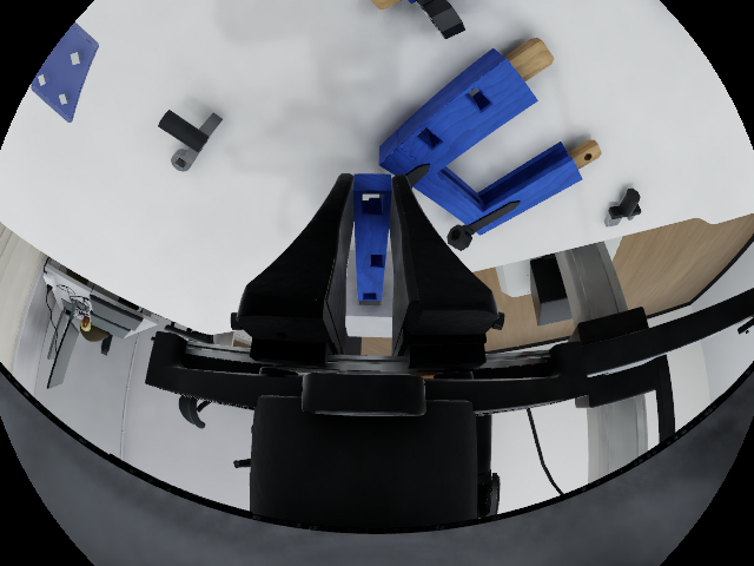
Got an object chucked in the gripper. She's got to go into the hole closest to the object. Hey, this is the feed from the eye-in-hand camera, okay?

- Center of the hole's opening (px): [369, 296]
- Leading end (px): [369, 293]
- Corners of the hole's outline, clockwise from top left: [357, 288], [381, 289], [381, 305], [356, 305]
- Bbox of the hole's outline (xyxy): [356, 288, 381, 305]
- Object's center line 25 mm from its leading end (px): [370, 272]
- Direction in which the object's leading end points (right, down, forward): [-0.04, 0.53, 0.85]
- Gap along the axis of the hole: 7.4 mm
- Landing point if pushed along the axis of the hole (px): [369, 297]
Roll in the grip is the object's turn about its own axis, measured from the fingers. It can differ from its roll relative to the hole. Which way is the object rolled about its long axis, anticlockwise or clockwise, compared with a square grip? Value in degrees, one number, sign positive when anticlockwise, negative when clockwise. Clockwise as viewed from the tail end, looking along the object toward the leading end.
2
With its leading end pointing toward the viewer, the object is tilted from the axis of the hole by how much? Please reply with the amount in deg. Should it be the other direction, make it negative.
5
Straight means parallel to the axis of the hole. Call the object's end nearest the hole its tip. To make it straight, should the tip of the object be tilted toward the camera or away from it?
The tip should be tilted 5° away from the camera.
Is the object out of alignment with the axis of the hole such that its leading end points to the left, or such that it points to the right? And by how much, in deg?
0°
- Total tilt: 5°
